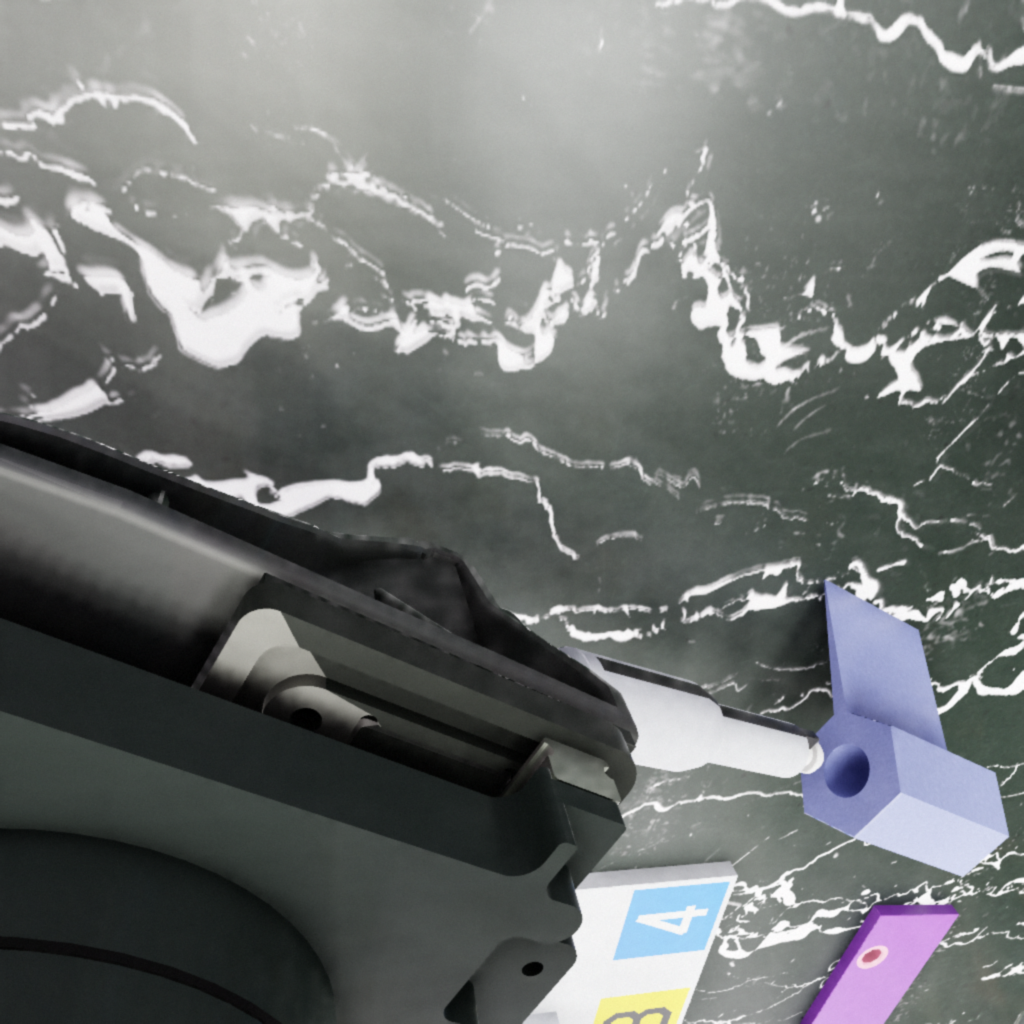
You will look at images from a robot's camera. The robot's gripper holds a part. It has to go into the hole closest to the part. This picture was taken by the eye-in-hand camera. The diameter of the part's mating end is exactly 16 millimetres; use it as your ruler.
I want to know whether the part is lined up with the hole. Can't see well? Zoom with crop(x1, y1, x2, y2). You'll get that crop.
crop(680, 620, 930, 870)
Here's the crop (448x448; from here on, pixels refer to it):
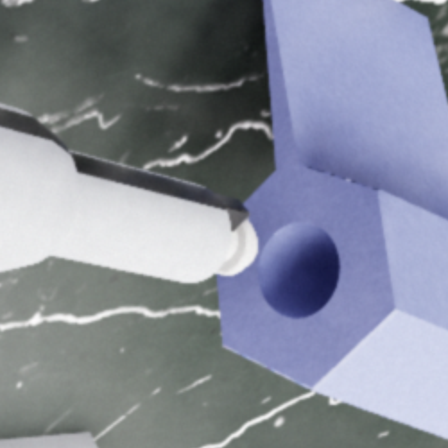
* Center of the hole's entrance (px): [298, 269]
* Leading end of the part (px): [238, 244]
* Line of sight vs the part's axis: 33°
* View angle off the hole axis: 40°
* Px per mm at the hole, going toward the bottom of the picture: 5.8
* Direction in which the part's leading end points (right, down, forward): [0.77, 0.30, 0.56]
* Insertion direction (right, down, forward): [0.82, 0.39, 0.42]
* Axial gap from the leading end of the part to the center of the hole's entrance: 15.4 mm
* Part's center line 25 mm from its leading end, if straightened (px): [135, 202]
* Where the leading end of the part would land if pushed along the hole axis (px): [297, 268]
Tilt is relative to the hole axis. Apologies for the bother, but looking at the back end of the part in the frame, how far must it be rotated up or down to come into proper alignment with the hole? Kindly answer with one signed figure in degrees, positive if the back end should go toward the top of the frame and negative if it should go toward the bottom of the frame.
+5°
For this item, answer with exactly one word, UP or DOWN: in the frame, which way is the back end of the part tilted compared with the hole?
DOWN
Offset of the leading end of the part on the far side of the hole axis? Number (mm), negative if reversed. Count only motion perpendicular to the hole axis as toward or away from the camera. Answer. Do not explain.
0.2
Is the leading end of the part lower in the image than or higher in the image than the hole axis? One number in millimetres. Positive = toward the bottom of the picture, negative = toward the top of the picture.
-0.1
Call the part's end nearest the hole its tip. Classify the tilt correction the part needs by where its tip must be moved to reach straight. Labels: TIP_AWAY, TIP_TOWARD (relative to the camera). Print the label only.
TIP_TOWARD
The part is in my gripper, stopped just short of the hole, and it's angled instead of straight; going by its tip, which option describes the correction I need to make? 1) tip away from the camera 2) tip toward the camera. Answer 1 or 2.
2
